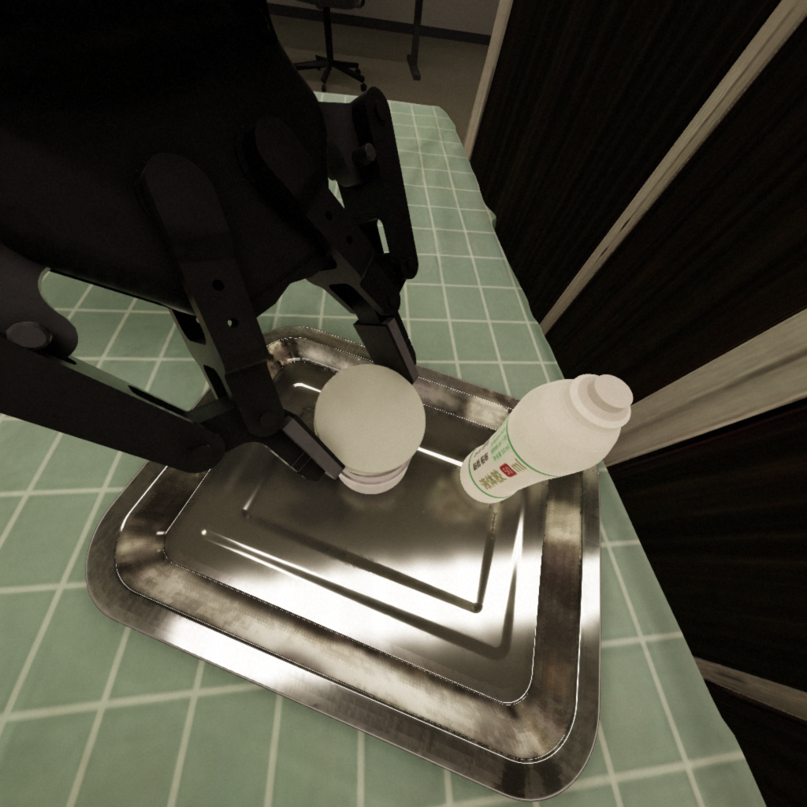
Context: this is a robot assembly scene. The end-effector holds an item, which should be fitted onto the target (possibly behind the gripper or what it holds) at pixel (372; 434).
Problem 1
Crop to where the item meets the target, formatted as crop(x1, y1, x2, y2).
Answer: crop(270, 350, 440, 520)
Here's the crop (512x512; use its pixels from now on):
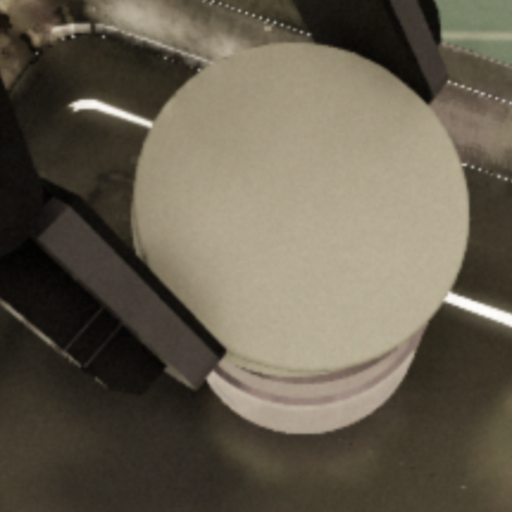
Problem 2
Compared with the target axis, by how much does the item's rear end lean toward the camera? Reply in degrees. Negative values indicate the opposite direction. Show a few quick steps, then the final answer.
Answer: Leading end at (297, 214)
10 mm back along its center line: (310, 199)
If it were straight, that would be at (297, 188)
The difference has a component of 10.4 px toward the camera
At about 5.75 px/mm, that's 10.4 / 5.75 = 1.8 mm
Its rear end leans asin(1.8 / 10) = 10° that way, so its leading end points away from the camera
Answer: 10
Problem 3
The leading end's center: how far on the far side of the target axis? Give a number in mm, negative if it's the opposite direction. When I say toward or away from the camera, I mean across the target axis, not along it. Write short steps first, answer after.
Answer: Leading end at (297, 214), target at (307, 253)
Gap along the axis ≈ 8.7 mm
Pushed straight on, it lands at (298, 234)
Its miss has a component of 19.2 px away from the camera
Scale that way ≈ 5.29 px/mm
Offset = 19.2 / 5.29 = 3.6 mm
Answer: 3.6
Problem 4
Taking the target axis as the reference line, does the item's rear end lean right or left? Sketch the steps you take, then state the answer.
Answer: Leading end at (297, 214)
10 mm back along its center line: (310, 199)
If it were straight, that would be at (297, 188)
The difference has a component of 13.4 px right
At about 6.45 px/mm, that's 13.4 / 6.45 = 2.1 mm
Its rear end leans asin(2.1 / 10) = 12° that way, so its leading end points left
Answer: Right
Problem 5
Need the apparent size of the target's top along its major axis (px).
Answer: 264
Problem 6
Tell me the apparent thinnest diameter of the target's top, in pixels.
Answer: 243
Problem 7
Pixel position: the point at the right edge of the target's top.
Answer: (437, 251)
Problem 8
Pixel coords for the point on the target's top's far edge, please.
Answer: (306, 140)
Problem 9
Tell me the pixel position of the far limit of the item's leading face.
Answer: (302, 69)
